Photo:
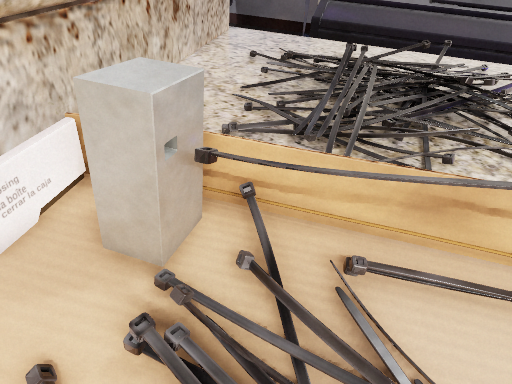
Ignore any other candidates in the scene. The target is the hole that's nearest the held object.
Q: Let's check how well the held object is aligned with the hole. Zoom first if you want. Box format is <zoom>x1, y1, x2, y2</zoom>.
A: <zoom>100, 90, 270, 260</zoom>
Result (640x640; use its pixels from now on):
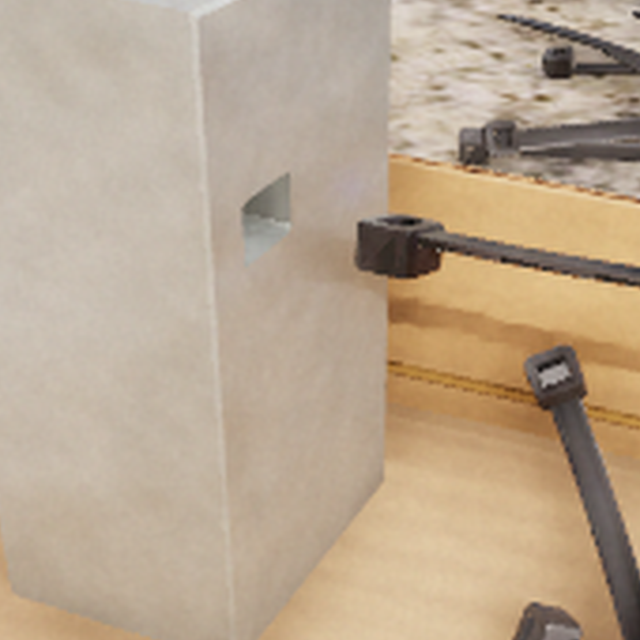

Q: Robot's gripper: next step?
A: Swing the held object's back end 5.4° toward the bottom of the picture and 4.2° to the far side, pivoting on its leading end. Twist it 13.7° counterclockwise, as seen from its back end. Then slide it straight in.

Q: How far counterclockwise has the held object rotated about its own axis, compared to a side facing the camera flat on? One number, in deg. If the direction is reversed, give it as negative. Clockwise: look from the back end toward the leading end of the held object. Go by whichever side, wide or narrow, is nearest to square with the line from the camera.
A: 12.8

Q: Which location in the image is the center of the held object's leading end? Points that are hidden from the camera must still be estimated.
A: (366, 239)

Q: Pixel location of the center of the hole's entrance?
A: (267, 218)

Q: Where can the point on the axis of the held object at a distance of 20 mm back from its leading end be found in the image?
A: (547, 262)

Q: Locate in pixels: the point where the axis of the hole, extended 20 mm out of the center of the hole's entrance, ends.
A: (443, 260)

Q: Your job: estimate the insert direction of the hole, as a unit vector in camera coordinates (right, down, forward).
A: [-0.95, -0.24, 0.22]

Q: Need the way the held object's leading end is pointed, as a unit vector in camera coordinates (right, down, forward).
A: [-0.94, -0.15, 0.29]

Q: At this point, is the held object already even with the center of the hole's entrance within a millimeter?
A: No

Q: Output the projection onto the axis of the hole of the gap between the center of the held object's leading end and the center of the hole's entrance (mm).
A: 11.3 mm

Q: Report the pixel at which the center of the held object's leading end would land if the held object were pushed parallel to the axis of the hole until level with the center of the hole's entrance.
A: (268, 216)
